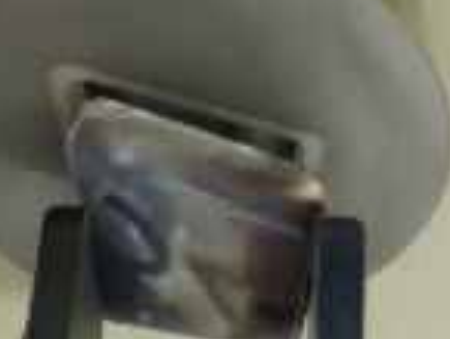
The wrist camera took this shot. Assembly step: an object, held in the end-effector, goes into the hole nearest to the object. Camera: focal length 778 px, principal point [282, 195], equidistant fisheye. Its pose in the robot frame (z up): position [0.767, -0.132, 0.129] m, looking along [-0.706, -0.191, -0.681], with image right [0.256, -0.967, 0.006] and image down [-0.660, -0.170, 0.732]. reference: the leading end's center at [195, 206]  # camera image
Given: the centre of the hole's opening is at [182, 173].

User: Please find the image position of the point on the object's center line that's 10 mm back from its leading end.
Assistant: [192, 237]
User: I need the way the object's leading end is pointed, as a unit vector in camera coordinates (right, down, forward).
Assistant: [-0.04, -0.49, 0.87]
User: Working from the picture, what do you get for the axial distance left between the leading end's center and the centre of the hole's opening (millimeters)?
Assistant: 8.0
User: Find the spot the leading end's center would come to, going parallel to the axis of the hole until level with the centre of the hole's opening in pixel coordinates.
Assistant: [198, 173]
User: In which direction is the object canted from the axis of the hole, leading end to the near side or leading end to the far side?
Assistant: Far side
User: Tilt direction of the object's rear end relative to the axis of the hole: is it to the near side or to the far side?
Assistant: Near side
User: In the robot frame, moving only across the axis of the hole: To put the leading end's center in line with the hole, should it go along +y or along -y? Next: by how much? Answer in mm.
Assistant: 2.8 mm +y
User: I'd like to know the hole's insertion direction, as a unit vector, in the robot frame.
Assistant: [0.00, 0.00, -1.00]
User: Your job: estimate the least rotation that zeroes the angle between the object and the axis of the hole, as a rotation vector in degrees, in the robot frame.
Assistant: [2, -18, 0]
